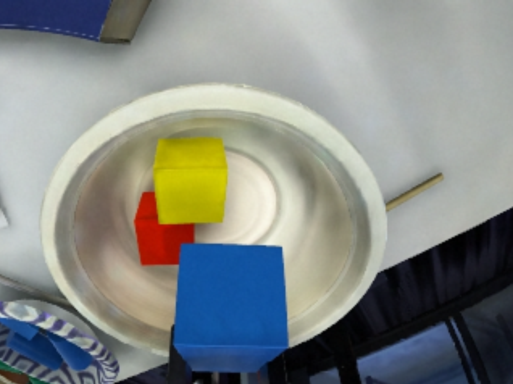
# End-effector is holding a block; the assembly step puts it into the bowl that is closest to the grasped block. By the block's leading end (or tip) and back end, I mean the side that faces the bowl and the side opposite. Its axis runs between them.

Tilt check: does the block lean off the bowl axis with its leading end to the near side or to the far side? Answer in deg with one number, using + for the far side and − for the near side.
-20.1
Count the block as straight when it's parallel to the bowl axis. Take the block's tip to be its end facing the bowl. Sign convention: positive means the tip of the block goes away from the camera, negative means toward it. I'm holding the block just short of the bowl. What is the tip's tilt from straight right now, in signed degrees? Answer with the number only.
-20.1
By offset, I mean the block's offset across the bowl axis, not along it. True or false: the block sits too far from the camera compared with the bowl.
False
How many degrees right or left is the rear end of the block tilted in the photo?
1.6° left.
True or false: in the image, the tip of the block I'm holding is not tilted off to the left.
True
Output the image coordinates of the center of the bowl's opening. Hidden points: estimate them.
(211, 275)
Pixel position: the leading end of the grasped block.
(227, 284)
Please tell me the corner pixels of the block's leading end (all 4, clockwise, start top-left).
(180, 242), (282, 245), (256, 309), (194, 308)
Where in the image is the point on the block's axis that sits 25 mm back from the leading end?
(227, 349)
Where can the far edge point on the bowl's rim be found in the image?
(214, 355)
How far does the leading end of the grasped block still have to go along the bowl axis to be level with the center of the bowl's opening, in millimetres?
14 mm
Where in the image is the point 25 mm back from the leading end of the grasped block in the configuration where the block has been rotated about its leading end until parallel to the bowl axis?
(229, 340)
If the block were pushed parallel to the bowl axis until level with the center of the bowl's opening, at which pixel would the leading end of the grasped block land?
(226, 259)
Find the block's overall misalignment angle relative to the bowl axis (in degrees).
20.1 deg
